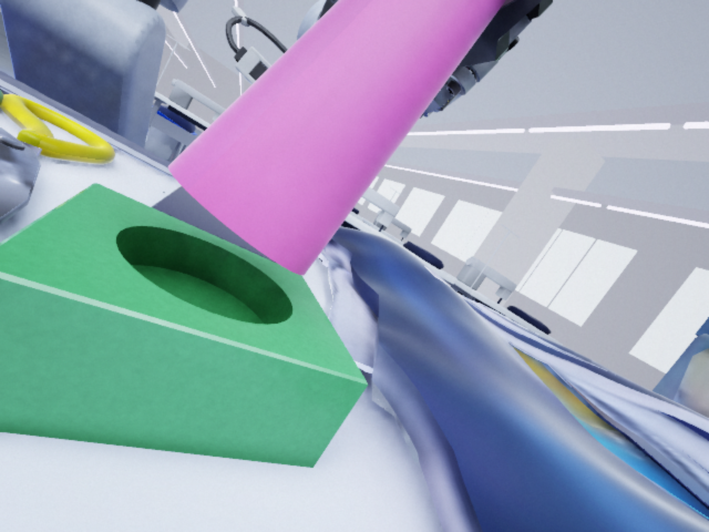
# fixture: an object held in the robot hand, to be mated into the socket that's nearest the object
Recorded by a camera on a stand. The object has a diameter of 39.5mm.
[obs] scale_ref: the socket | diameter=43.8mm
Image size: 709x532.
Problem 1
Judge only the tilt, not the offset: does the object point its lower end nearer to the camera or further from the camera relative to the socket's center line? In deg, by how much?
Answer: nearer, 4°
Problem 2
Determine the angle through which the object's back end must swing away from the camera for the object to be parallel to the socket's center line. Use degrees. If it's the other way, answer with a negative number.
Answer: -4
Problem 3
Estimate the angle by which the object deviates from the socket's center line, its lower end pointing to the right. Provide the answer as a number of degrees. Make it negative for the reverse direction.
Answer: -11
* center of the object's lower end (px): x=242, y=222
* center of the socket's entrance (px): x=215, y=271
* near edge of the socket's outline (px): x=196, y=306
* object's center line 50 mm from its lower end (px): x=375, y=67
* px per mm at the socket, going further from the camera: 1.4
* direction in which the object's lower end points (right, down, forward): [-0.65, 0.76, 0.01]
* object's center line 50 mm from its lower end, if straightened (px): x=348, y=32
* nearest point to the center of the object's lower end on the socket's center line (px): x=242, y=222
